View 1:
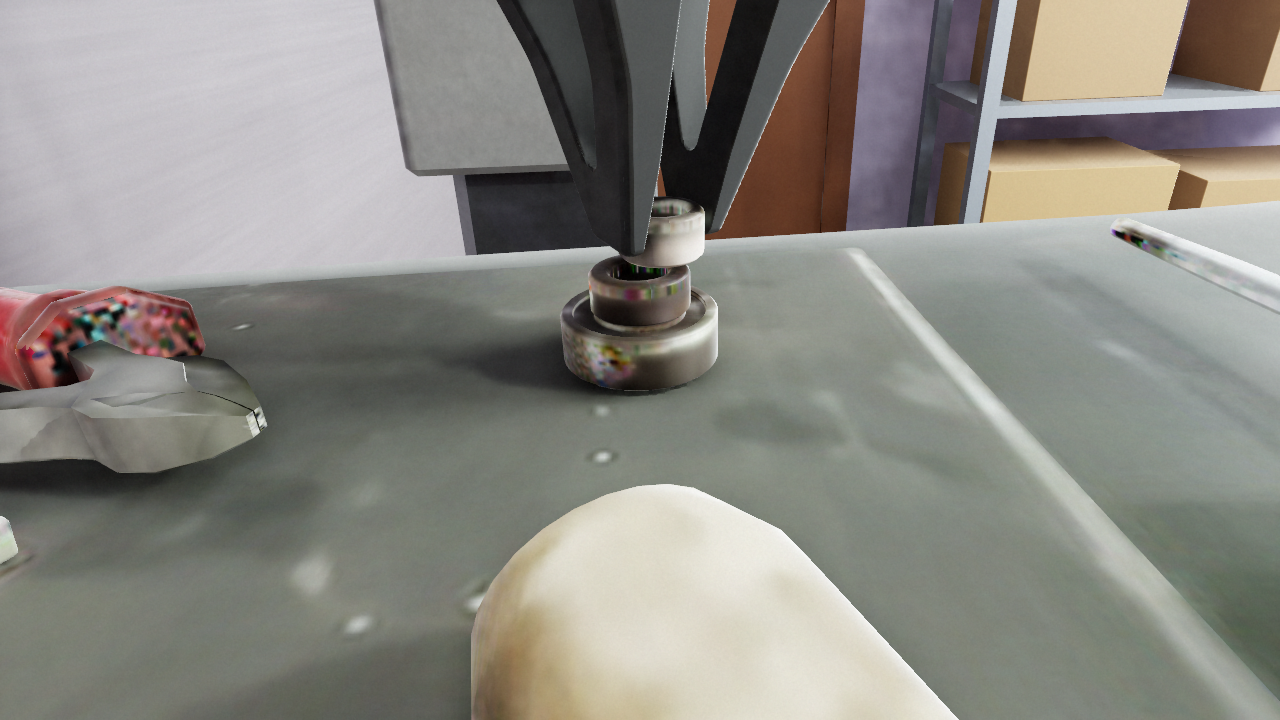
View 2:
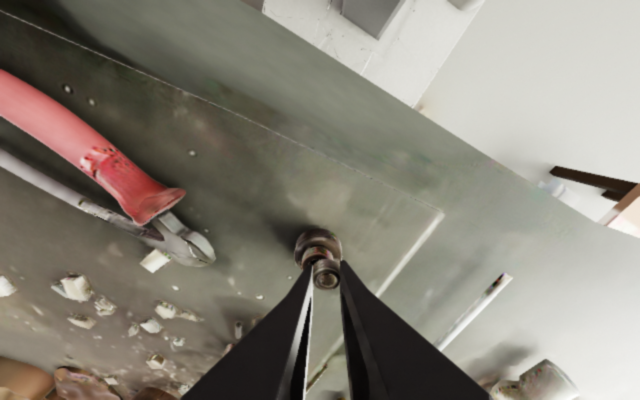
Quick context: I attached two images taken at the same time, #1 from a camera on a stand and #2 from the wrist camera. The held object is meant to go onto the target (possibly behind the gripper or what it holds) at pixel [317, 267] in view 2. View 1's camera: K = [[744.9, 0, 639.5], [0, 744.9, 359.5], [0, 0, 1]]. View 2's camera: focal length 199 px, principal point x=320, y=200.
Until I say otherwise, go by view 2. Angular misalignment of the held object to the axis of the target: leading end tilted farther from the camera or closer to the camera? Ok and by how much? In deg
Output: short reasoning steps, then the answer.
If it were straight, the held object would be seen about 42° from end-on
It's seen about 43° from end-on
Its back end leans 43 - 42 = 1° farther from the camera, so its leading end points closer to the camera
Answer: Closer, 1°
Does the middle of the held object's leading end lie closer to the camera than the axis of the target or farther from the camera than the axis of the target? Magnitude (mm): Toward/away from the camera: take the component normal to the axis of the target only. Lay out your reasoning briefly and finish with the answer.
View 2: leading end at x=326, y=268, target at x=317, y=267
View 1: leading end at x=661, y=254, target at x=638, y=268
Let g be the gap along the axis, d the offset away from view 2's camera, and s the offset to the right in view 2
s ≈ 5.1 mm
In view 2 it looks 0.4 mm out along the axis: 0.66 g + 0.75 d - 0.02 s = 0.4
In view 1 it looks 2.4 mm out along the axis: 0.94 g - 0.32 d + 0.15 s = 2.4
Solving: g = 1.5 mm, d = -0.7 mm
Answer: Closer, 0.7 mm
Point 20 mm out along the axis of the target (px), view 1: x=633, y=159
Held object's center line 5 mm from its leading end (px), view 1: x=660, y=228
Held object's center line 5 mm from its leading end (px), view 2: x=326, y=275
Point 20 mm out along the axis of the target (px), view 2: x=315, y=296
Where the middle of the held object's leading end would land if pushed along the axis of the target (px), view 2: x=326, y=267
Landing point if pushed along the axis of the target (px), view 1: x=661, y=261
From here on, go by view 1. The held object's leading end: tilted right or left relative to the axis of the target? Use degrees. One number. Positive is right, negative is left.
-1
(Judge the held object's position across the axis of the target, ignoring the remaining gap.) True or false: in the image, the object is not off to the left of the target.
True
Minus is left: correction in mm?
-4.3 mm
